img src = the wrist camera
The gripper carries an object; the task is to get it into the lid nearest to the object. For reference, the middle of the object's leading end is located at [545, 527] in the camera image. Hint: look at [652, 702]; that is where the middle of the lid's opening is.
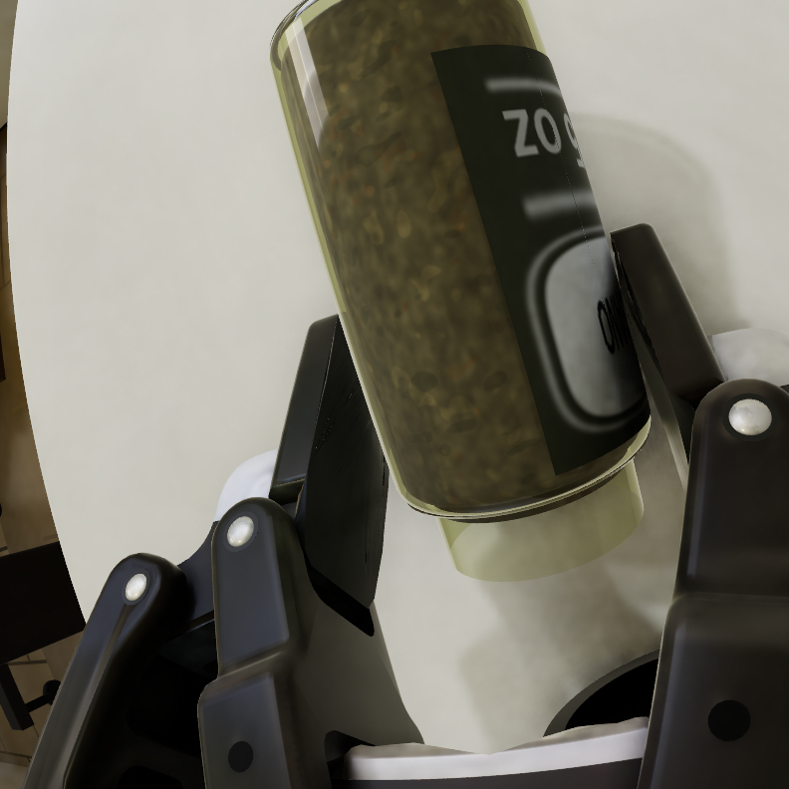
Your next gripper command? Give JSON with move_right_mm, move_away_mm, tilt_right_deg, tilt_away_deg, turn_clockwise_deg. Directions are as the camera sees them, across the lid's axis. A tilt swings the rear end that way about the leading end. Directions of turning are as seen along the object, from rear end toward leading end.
{"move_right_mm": 4.1, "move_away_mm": -3.2, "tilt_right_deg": -9, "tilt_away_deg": 15, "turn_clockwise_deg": 0}

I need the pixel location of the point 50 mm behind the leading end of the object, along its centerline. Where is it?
[461, 241]

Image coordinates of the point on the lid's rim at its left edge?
[562, 741]

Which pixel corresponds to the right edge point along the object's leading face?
[638, 497]

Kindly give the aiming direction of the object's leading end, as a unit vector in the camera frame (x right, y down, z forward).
[0.28, 0.94, 0.17]

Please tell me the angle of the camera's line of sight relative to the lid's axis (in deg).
62°

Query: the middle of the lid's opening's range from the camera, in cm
11.5 cm

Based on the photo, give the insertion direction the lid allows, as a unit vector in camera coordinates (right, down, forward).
[0.42, 0.90, -0.10]

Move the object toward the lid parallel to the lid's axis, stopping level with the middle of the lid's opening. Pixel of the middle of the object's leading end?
[629, 704]

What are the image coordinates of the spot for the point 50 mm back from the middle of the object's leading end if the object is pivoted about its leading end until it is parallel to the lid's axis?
[425, 271]

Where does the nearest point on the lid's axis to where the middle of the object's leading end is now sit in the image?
[568, 520]
